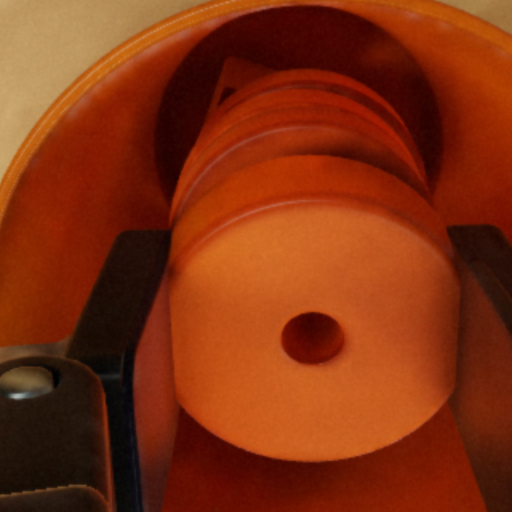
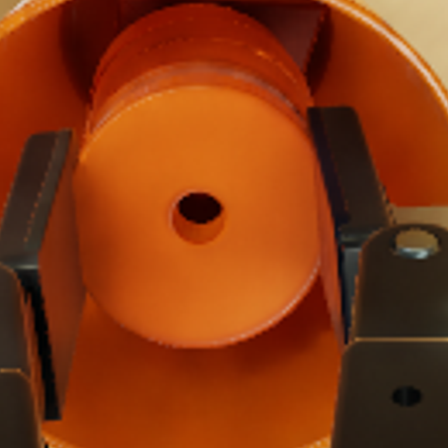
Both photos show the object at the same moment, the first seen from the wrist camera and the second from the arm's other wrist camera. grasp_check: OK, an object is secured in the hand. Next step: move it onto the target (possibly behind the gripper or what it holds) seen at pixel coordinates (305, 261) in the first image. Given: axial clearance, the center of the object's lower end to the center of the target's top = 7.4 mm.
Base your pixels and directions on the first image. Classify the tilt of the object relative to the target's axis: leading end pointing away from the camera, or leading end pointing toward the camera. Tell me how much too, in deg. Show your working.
Leading end at (308, 285)
10 mm back along its center line: (311, 338)
If it were straight, that would be at (311, 320)
The difference has a component of 18.8 px away from the camera
At about 8.33 px/mm, that's 18.8 / 8.33 = 2.3 mm
Its rear end leans asin(2.3 / 10) = 13° that way, so its leading end points toward the camera
So: 13° toward
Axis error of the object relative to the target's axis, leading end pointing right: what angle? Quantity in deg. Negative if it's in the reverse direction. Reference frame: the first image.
2
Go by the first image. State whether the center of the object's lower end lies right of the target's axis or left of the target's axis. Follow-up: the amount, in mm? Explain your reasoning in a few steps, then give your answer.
Leading end at (308, 285), target at (305, 261)
Gap along the axis ≈ 7.4 mm
Pushed straight on, it lands at (305, 262)
Its miss has a component of 0.6 px right
Scale that way ≈ 7.71 px/mm
Offset = 0.6 / 7.71 = 0.1 mm
So: 0.1 mm right
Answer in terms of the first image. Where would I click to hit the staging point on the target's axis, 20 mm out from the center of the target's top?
(311, 329)
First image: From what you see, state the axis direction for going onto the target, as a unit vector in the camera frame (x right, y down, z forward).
[0.02, -0.15, 0.99]
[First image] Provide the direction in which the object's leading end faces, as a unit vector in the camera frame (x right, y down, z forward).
[0.02, -0.37, 0.93]
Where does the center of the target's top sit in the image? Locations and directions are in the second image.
(201, 175)
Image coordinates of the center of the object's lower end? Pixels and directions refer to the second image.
(200, 199)
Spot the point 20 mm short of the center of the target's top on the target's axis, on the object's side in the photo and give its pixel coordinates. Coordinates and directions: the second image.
(201, 244)
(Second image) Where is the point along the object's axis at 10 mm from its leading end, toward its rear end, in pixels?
(199, 218)
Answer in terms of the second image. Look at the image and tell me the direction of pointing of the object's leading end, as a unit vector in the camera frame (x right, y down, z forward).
[-0.03, -0.10, 0.99]
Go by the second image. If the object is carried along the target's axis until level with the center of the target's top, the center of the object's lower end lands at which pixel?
(200, 175)
